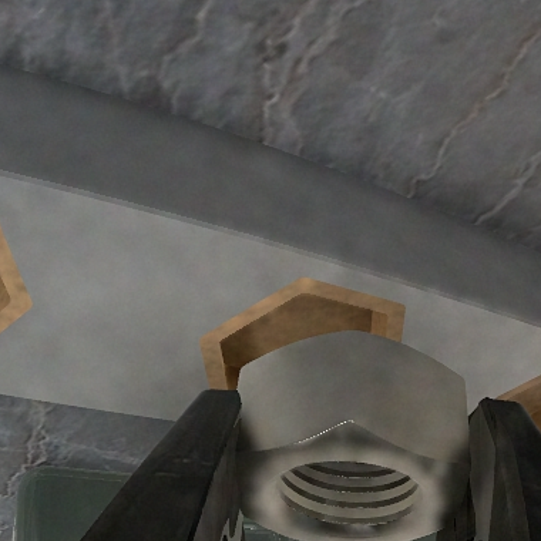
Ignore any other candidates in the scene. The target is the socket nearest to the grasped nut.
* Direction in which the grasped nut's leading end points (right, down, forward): [0.02, -0.79, 0.62]
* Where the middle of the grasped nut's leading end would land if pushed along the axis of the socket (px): (314, 272)
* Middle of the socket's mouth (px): (305, 359)
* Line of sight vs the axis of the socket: 52°

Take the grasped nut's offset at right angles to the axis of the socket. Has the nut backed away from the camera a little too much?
No

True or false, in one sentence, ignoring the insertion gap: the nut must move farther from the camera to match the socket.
True, it must move farther from the camera.
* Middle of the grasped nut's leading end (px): (351, 401)
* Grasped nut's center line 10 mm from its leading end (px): (347, 479)

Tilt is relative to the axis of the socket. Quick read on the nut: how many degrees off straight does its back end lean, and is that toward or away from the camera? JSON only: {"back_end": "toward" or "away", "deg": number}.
{"back_end": "toward", "deg": 3}

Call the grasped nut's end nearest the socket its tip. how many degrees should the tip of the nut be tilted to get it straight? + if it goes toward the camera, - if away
+3°
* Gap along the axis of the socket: 21.3 mm

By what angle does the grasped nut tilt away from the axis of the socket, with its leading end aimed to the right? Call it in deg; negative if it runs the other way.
16

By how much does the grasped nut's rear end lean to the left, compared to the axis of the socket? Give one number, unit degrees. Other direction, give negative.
16

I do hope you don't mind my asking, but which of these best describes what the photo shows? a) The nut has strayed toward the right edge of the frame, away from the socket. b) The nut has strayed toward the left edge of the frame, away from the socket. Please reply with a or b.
a

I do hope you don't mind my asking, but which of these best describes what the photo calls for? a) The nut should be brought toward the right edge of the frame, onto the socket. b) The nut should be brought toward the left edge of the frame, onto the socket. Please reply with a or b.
b
